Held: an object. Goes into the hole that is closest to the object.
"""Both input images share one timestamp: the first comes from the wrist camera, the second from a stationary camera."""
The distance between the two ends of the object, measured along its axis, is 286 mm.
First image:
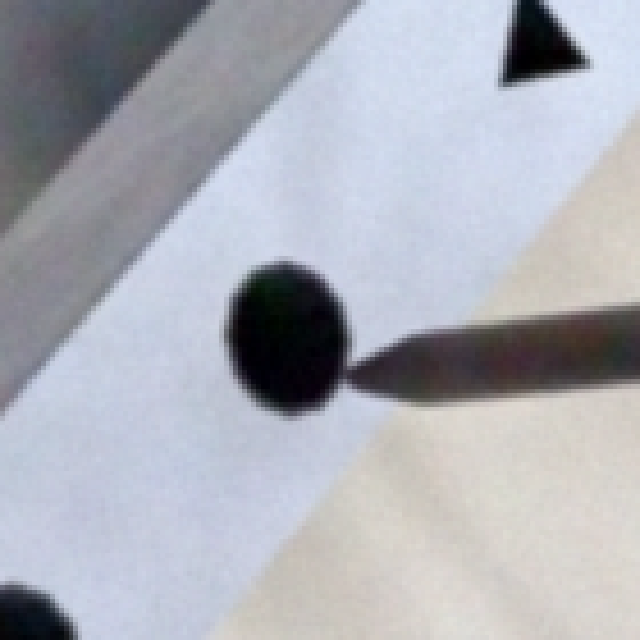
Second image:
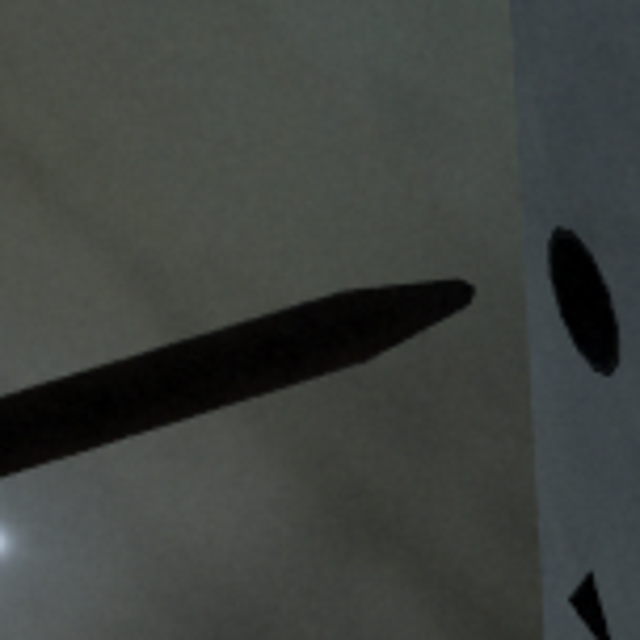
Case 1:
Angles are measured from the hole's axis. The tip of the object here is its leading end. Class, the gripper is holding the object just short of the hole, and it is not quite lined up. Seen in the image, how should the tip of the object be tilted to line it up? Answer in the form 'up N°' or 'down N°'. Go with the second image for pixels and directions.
up 3°
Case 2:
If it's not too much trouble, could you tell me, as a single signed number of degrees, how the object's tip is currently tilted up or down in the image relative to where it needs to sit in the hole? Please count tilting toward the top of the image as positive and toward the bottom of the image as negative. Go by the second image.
-3°
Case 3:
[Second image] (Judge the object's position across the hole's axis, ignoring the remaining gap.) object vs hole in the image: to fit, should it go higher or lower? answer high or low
low
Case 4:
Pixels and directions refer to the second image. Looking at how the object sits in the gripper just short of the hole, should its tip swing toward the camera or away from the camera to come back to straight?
Its tip should swing 3° toward the camera.
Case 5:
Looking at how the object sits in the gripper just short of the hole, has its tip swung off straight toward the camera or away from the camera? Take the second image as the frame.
Its tip has swung 3° away from the camera.
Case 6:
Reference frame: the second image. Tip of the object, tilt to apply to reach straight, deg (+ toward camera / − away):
3°
